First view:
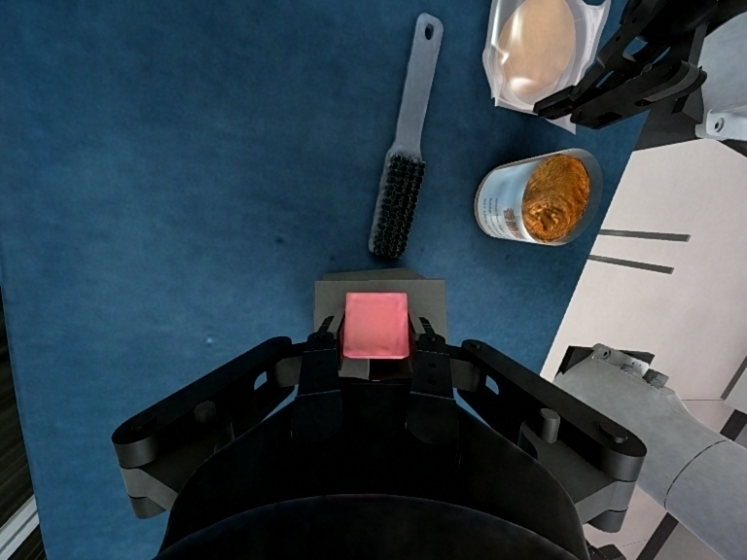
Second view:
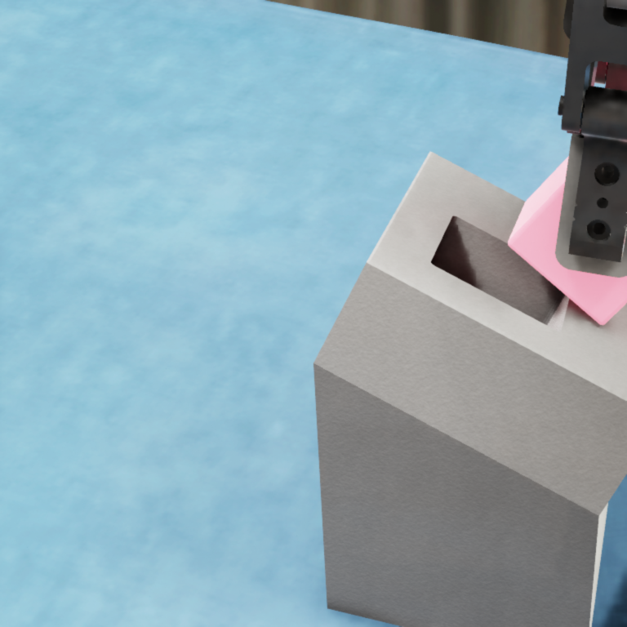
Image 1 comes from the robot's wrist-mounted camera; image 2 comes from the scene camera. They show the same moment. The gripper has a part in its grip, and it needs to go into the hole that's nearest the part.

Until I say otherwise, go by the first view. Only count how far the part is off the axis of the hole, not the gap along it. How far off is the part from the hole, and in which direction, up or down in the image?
13.8 mm up

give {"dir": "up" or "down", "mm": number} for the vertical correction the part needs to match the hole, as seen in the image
{"dir": "down", "mm": 13.8}

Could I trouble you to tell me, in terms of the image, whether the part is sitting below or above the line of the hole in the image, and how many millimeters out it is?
Above, 13.8 mm

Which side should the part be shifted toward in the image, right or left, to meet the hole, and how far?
Right, 13.8 mm

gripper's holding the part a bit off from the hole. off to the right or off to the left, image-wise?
to the left

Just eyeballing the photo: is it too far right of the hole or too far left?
It's too far left.

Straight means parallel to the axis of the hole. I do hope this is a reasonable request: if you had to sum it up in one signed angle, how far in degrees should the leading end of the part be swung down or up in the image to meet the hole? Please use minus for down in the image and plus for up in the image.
+13°

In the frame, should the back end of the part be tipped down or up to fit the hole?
down
